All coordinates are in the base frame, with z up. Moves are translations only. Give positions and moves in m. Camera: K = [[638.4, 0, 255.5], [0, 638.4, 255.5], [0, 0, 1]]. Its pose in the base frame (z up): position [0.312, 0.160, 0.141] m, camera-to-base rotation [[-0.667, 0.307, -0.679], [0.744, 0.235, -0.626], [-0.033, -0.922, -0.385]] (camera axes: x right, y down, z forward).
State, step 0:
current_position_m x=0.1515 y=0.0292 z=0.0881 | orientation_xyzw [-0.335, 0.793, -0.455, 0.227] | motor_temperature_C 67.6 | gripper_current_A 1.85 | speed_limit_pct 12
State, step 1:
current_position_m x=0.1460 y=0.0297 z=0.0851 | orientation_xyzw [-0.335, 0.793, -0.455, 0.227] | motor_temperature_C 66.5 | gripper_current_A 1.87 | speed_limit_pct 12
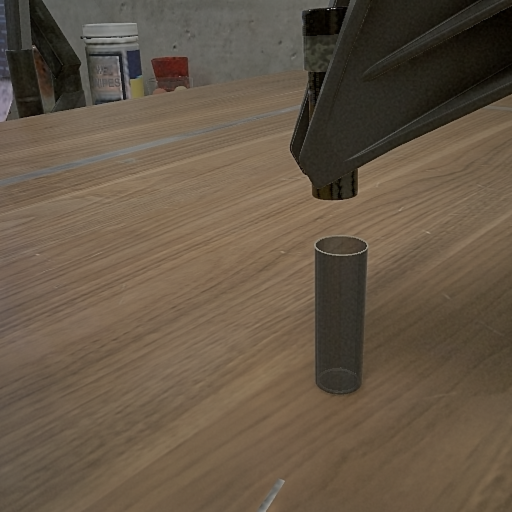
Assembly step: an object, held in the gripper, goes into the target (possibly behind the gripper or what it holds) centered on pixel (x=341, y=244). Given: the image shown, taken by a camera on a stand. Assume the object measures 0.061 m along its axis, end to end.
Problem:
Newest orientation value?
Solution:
[-0.335, 0.793, -0.455, 0.227]
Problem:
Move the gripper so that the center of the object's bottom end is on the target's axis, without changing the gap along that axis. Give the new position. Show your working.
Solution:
Now at x=0.1460 y=0.0297 z=0.0851
Move by x=0.0013 y=0.0040 z=0.0000
x: 0.1460 + 0.0013 = 0.1473
y: 0.0297 + 0.0040 = 0.0337
z: 0.0851 + 0.0000 = 0.0851
=> x=0.1473 y=0.0337 z=0.0851
